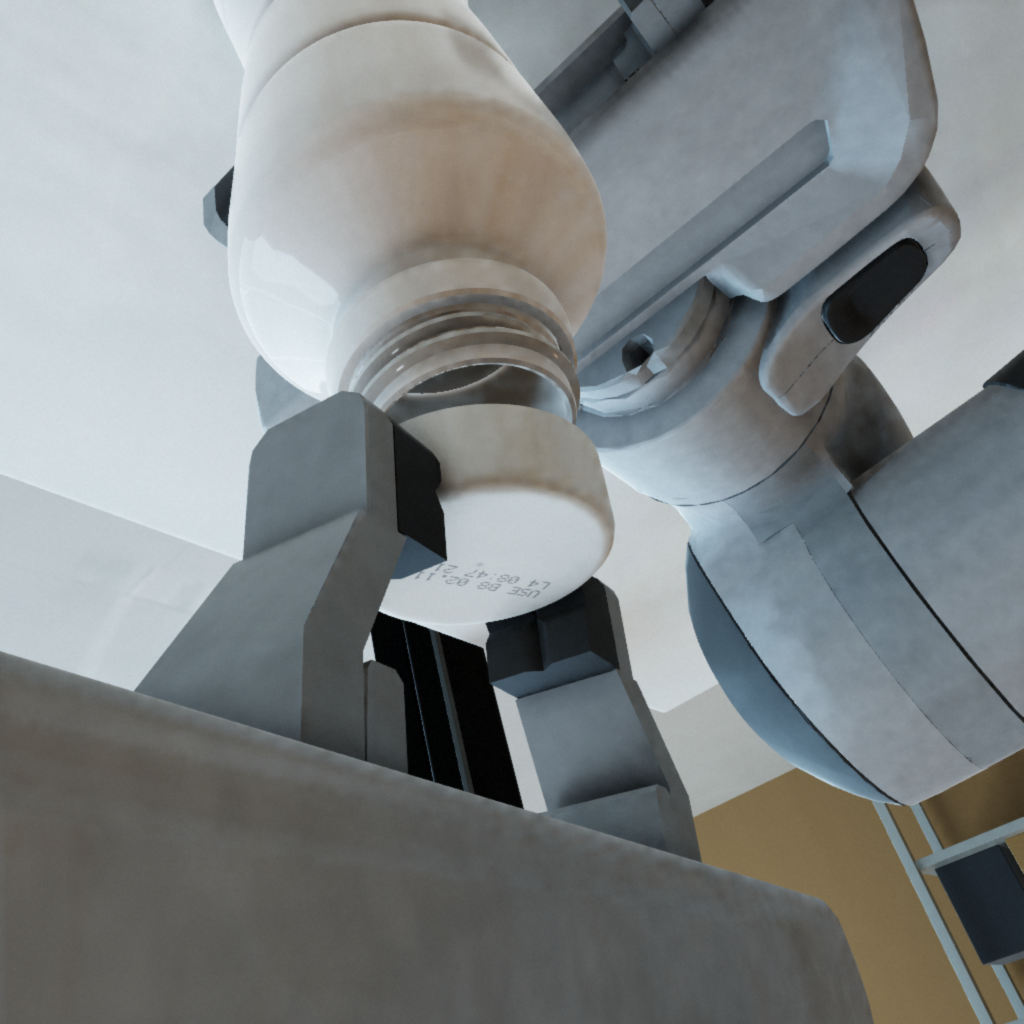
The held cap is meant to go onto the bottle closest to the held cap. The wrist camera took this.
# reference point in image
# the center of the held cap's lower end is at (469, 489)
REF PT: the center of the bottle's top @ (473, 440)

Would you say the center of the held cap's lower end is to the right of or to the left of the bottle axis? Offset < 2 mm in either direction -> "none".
left
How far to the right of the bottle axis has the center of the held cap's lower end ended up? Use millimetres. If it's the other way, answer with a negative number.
-2.4
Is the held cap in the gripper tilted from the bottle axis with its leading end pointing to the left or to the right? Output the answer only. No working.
right
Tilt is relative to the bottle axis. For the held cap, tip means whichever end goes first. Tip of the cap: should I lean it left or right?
Left.
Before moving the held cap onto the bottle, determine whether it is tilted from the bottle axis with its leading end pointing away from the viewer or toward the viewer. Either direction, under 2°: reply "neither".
toward
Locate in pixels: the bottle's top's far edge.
(490, 504)
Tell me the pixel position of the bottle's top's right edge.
(578, 410)
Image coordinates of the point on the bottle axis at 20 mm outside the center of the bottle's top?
(503, 545)
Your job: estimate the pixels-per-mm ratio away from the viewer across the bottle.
4.3
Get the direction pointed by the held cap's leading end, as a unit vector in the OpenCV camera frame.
[-0.16, -0.82, 0.55]
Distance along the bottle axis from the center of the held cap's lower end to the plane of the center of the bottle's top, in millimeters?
8.8 mm
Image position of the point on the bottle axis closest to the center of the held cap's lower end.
(485, 484)
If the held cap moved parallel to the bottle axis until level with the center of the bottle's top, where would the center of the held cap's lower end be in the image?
(457, 444)
